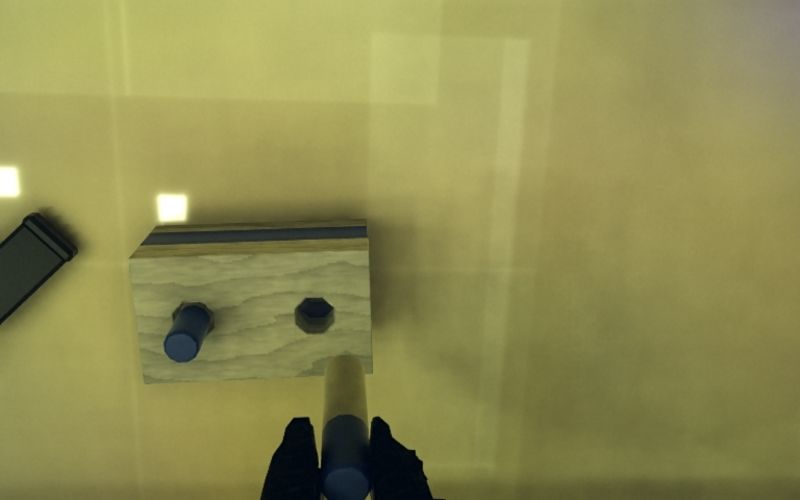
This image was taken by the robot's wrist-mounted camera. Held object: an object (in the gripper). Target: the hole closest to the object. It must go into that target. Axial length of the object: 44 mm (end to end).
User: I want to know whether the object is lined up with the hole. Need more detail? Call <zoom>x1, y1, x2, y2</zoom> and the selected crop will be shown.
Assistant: <zoom>250, 250, 470, 470</zoom>
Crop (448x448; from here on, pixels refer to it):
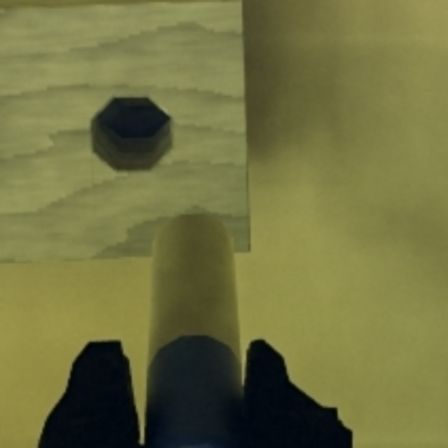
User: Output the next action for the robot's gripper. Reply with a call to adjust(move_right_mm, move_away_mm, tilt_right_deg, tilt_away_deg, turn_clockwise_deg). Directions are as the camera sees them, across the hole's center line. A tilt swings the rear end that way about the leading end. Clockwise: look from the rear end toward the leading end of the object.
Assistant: adjust(-7.9, 2.6, 0, 1, 0)
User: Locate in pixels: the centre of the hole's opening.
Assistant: [132, 134]
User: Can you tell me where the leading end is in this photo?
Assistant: [193, 249]
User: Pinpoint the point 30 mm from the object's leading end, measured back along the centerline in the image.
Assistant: [195, 394]
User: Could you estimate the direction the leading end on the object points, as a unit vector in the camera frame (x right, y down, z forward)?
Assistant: [-0.07, -0.29, 0.95]
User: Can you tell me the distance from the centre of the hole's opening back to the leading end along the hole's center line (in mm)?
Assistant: 38 mm
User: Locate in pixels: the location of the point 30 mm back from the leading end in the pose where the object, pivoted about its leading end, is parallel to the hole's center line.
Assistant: [192, 398]
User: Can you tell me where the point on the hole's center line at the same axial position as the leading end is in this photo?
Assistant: [119, 268]
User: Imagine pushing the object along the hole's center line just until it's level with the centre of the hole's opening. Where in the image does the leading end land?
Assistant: [193, 118]
